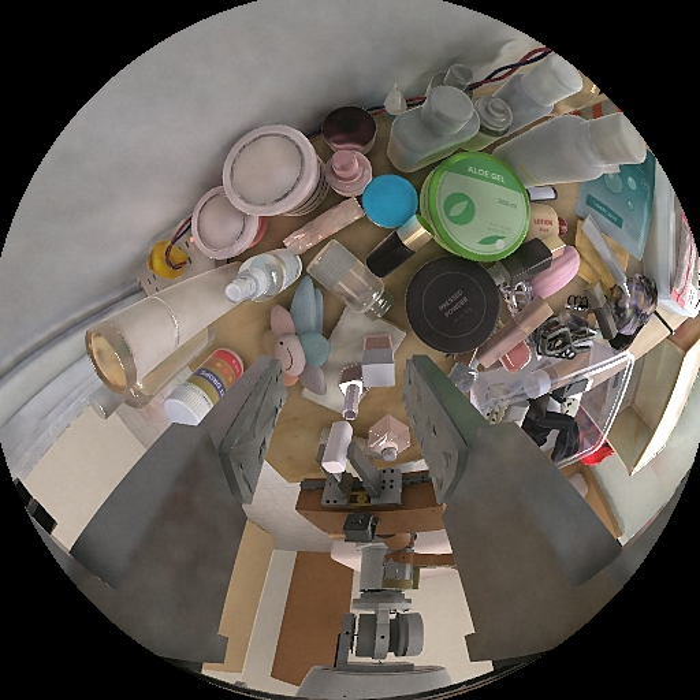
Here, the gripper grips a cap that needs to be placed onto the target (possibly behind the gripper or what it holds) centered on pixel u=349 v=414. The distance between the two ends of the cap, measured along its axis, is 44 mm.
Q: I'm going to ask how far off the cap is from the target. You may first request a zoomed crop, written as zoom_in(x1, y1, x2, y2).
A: zoom_in(270, 350, 410, 490)
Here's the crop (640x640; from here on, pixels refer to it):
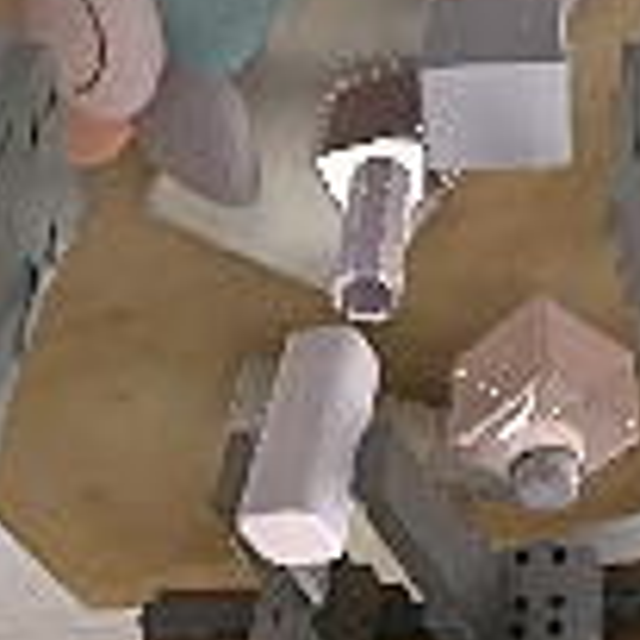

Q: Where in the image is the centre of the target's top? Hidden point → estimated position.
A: (366, 296)

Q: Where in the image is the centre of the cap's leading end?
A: (333, 355)

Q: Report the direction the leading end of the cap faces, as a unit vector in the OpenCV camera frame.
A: [0.15, -0.49, 0.86]

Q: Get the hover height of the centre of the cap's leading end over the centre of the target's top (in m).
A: 0.0148

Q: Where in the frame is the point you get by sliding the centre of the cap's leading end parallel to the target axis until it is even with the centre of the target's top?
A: (341, 303)

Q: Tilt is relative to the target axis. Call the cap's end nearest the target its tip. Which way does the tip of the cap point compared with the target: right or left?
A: Right

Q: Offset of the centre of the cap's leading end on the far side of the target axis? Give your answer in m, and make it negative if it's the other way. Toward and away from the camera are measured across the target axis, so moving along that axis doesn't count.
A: 0.0029

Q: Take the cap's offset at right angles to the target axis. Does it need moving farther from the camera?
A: No.
